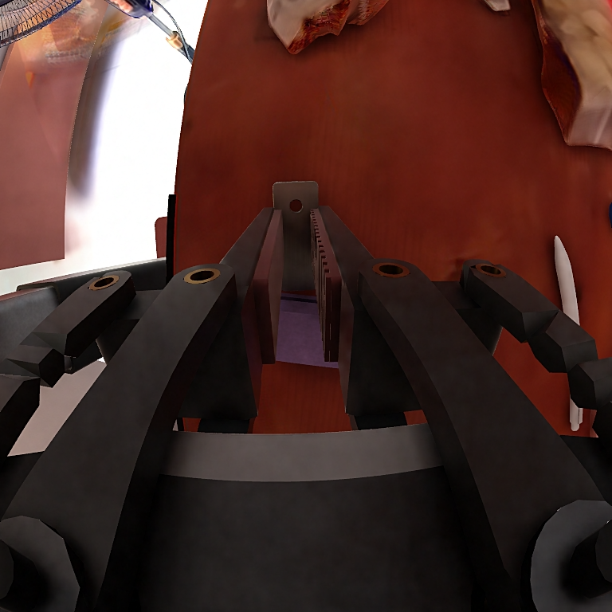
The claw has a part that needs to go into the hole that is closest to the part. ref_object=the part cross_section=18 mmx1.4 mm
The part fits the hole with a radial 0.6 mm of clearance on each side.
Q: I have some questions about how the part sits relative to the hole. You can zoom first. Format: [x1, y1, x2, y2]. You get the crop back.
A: [220, 170, 390, 340]
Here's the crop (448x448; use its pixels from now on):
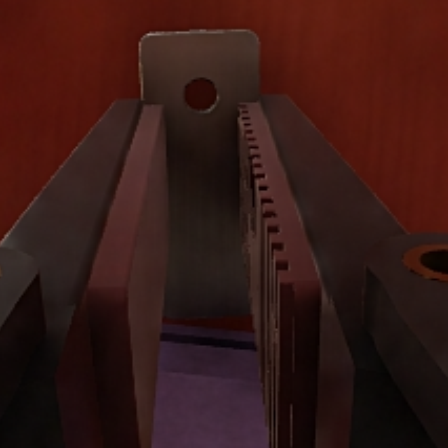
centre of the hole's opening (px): (212, 342)
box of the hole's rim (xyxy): [153, 332, 270, 352]
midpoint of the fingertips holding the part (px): (203, 172)
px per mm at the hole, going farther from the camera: 3.2
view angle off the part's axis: 64°
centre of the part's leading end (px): (209, 316)
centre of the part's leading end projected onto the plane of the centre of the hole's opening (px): (209, 326)
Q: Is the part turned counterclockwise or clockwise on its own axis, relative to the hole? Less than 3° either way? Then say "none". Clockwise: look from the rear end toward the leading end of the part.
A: counterclockwise
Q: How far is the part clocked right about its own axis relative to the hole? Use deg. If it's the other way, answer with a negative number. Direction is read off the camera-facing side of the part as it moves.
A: 12
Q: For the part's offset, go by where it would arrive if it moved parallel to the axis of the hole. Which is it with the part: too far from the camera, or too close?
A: Too far from the camera, 5.1 mm.
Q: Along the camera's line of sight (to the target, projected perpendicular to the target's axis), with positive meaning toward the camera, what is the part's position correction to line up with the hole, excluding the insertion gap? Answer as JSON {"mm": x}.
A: {"mm": 5.1}
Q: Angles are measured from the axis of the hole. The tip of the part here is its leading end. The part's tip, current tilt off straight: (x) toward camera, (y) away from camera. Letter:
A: x
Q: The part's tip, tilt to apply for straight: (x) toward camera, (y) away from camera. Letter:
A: y
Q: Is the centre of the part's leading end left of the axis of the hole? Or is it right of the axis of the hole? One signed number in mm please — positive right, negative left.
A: -0.6
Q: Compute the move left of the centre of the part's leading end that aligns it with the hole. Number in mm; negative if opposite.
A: -0.6
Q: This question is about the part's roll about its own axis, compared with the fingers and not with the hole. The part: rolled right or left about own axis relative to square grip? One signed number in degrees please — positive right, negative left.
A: 2
